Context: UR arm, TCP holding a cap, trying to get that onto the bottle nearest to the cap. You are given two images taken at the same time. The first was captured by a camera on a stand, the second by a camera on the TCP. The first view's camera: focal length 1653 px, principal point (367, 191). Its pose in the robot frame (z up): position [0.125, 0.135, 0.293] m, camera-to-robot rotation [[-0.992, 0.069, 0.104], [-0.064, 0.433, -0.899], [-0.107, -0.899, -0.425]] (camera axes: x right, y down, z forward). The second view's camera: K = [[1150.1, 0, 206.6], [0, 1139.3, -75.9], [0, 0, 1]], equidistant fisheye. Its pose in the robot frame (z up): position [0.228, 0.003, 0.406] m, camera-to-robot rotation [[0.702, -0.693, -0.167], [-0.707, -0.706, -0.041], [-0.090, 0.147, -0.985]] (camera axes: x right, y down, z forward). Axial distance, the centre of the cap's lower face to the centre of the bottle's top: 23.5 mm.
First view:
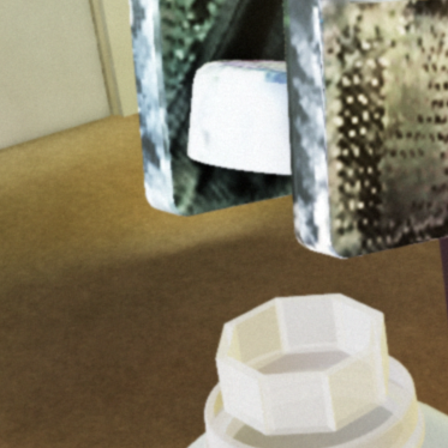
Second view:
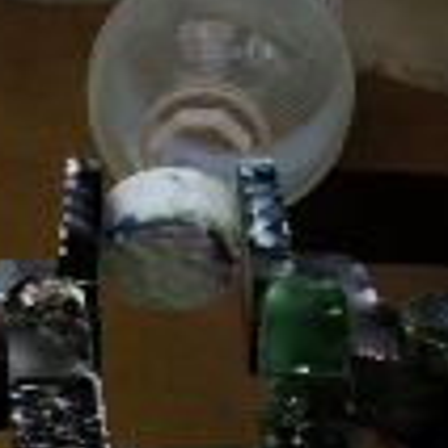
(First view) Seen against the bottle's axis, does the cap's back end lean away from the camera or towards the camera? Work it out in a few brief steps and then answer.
If it were straight, the cap would be seen about 66° from end-on
It's seen about 84° from end-on
Its back end leans 84 - 66 = 18° away from the camera, so its leading end points towards the camera
So: away
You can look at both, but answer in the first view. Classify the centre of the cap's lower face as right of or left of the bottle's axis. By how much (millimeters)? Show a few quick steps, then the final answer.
Leading end at (303, 162), bottle at (300, 335)
Gap along the axis ≈ 23.5 mm
Pushed straight on, it lands at (326, 335)
Its miss has a component of 26.2 px right
Scale that way ≈ 8.16 px/mm
Offset = 26.2 / 8.16 = 3.2 mm
So: right, 3.2 mm
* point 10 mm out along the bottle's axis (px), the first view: (290, 264)
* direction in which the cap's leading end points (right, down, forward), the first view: [-0.07, 0.99, 0.13]
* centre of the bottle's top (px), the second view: (199, 167)
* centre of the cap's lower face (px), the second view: (171, 222)
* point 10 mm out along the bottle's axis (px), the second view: (194, 186)
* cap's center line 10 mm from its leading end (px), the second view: (172, 261)
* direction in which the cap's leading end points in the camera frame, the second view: [-0.04, -0.47, 0.88]
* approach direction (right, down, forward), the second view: [0.09, -0.15, 0.99]
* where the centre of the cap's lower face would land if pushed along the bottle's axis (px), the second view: (185, 176)
